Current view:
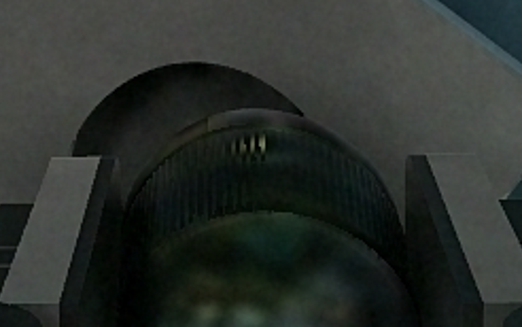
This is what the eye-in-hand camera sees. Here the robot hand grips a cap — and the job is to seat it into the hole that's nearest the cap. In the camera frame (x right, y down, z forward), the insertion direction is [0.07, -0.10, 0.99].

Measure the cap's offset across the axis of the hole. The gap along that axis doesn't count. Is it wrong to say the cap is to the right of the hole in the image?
No
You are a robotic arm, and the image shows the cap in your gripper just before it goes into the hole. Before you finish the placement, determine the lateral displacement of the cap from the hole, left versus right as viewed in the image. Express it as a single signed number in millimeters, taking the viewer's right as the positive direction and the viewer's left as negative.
+6.8 mm
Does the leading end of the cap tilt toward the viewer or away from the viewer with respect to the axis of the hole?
toward
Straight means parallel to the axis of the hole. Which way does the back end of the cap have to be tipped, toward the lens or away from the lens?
Toward the lens
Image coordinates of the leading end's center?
[261, 236]
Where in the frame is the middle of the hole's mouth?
[200, 207]
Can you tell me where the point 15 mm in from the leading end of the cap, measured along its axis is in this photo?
[263, 315]
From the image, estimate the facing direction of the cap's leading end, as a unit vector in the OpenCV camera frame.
[0.05, -0.30, 0.95]
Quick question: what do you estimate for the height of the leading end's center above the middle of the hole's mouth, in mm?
10.0 mm
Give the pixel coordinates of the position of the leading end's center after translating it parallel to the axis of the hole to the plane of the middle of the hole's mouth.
[260, 208]
